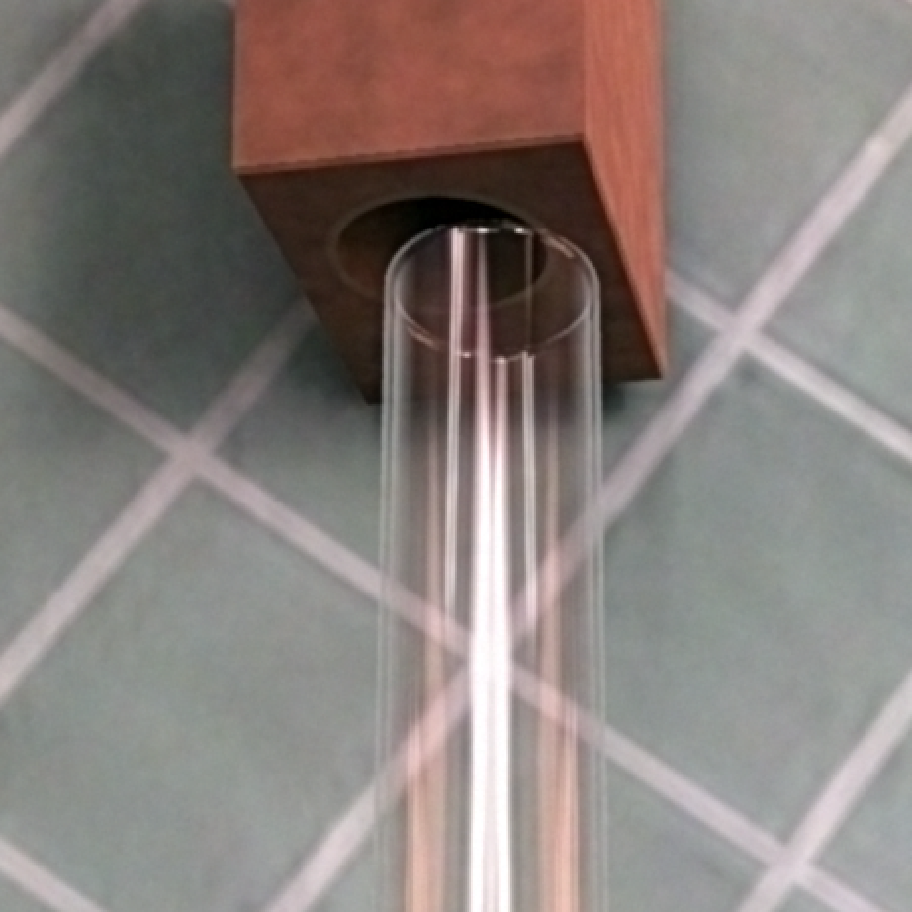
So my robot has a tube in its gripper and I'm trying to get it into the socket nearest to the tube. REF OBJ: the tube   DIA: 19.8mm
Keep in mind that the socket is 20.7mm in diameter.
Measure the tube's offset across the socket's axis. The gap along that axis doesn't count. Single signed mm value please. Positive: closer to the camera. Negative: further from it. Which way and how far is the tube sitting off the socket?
12.4
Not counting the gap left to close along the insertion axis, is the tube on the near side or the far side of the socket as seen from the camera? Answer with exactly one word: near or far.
near
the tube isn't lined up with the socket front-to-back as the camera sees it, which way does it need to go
back, away from the camera
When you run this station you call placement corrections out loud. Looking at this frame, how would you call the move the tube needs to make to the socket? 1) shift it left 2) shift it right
1
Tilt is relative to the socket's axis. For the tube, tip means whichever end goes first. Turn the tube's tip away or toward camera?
toward
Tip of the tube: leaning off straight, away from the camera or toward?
Away
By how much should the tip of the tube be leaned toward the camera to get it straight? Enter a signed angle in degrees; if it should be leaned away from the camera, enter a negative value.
8°
